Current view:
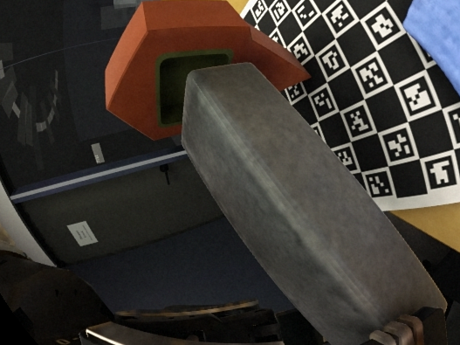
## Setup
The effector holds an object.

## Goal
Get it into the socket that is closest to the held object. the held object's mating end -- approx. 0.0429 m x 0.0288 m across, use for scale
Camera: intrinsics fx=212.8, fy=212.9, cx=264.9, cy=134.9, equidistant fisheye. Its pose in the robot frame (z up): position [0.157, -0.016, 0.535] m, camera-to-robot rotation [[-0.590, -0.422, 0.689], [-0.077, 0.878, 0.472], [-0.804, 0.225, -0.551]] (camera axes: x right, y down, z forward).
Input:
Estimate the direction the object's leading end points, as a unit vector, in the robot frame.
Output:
[0.89, -0.44, 0.12]
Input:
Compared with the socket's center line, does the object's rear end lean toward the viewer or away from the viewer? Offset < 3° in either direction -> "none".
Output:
none
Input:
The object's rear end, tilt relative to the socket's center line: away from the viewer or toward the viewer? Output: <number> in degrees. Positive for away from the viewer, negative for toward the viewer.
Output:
-1
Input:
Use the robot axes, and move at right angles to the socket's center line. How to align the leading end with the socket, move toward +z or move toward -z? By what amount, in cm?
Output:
+z, 0.37 cm
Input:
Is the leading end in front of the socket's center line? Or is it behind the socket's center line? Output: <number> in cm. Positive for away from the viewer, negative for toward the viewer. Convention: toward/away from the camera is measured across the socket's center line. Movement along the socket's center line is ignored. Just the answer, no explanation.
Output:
-0.58
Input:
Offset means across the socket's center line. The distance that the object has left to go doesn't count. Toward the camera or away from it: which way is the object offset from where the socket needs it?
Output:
Toward
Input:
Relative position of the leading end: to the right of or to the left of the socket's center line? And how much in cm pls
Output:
Right, 0.65 cm
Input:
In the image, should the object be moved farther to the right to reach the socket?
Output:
No
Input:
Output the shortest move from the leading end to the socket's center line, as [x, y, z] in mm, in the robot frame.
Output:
[4.1, 6.8, 3.7]
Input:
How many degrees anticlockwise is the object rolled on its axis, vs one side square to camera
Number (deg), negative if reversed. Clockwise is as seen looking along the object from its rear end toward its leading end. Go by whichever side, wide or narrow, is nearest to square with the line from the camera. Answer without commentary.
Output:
-32
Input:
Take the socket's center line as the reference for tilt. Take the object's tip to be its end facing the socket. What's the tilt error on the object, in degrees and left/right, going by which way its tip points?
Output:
8° left
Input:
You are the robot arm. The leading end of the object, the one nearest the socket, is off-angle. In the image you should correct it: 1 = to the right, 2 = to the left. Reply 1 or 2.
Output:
1
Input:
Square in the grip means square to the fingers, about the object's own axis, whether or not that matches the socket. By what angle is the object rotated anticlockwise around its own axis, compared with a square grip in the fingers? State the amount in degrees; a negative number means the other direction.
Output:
-17
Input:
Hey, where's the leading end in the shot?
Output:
[211, 102]
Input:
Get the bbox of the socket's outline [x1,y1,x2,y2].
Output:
[160, 52, 230, 126]
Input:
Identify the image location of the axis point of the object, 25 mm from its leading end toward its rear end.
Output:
[243, 147]
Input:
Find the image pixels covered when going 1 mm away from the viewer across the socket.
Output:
1.3
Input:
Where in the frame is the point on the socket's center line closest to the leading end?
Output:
[200, 115]
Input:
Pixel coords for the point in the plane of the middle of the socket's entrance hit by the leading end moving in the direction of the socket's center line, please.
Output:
[200, 79]
